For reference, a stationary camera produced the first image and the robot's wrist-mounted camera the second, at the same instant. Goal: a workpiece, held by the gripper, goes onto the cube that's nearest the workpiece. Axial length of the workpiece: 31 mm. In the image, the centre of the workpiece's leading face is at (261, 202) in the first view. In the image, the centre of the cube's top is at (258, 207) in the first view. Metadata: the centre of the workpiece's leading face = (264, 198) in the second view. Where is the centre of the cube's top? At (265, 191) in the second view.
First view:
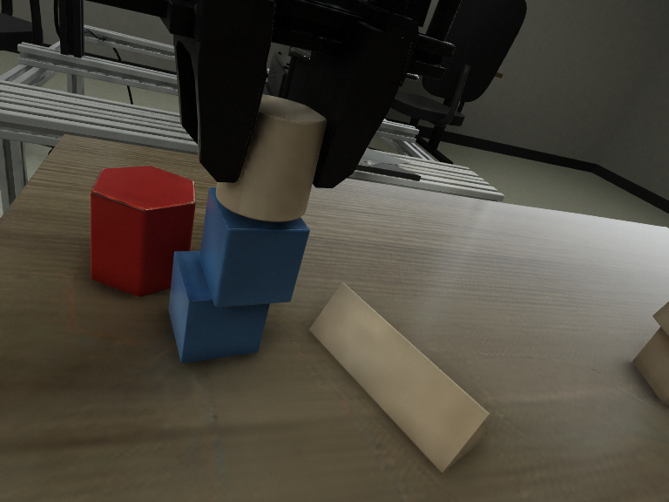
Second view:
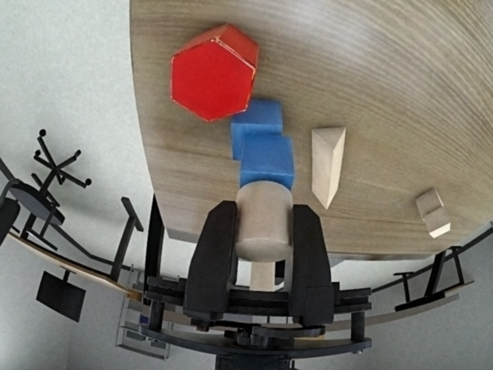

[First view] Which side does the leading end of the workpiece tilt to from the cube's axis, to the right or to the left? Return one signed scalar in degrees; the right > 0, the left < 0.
1.0
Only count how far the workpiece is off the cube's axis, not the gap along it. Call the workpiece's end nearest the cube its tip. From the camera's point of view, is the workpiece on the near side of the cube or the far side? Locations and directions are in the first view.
The near side.
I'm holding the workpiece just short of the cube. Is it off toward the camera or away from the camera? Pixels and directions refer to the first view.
It's off toward the camera.
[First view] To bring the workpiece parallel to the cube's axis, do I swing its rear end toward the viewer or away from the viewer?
Toward
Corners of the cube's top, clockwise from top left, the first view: (207, 186), (282, 190), (312, 230), (227, 229)
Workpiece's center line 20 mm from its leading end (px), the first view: (272, 141)
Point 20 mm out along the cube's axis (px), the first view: (269, 150)
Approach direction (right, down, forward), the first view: [-0.26, 0.84, 0.48]
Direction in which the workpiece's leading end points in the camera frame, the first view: [-0.24, 0.86, 0.46]
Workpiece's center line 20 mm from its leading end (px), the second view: (263, 231)
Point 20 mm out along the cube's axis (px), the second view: (264, 224)
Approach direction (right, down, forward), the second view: [0.08, -0.79, 0.61]
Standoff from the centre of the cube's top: 3.1 mm
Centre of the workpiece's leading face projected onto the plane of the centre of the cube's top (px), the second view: (264, 193)
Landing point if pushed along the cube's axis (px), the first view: (260, 210)
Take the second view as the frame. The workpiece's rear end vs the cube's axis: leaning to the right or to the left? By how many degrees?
0.2 deg left
